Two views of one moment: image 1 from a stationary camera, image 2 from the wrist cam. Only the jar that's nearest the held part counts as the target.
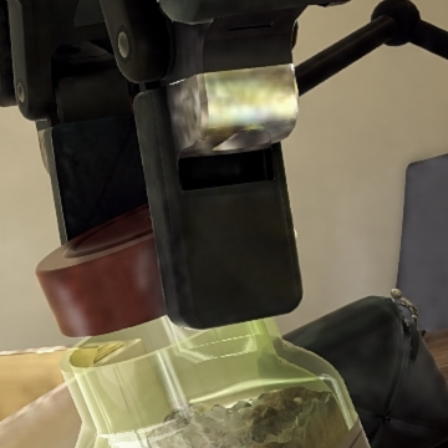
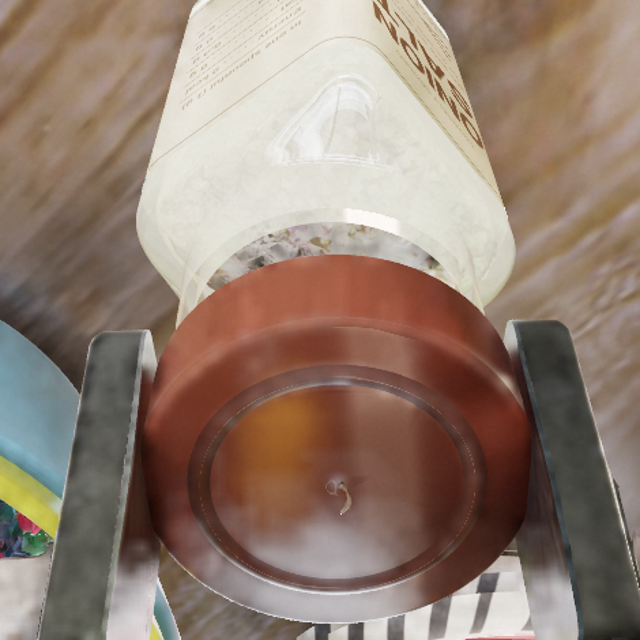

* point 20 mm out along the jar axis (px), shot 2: (334, 459)
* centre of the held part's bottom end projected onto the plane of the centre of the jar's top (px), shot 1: (188, 309)
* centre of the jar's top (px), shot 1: (159, 324)
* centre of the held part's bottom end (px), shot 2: (333, 409)
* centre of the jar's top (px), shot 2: (330, 340)
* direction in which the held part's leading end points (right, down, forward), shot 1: [0.39, 0.91, 0.12]
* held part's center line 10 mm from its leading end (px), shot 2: (336, 470)
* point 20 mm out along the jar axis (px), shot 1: (116, 220)

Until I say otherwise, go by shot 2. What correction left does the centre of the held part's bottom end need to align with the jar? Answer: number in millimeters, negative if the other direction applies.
0
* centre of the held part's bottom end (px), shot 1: (177, 281)
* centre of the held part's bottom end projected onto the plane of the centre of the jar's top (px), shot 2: (332, 380)

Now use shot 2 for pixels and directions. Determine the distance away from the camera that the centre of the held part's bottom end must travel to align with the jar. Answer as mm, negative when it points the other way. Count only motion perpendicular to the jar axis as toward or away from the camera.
-6

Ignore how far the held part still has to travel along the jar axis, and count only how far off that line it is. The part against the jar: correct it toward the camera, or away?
toward the camera

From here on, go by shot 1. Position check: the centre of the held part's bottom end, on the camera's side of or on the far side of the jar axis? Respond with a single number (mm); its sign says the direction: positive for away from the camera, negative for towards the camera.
2

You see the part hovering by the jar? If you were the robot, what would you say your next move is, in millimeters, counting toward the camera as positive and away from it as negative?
+2 mm
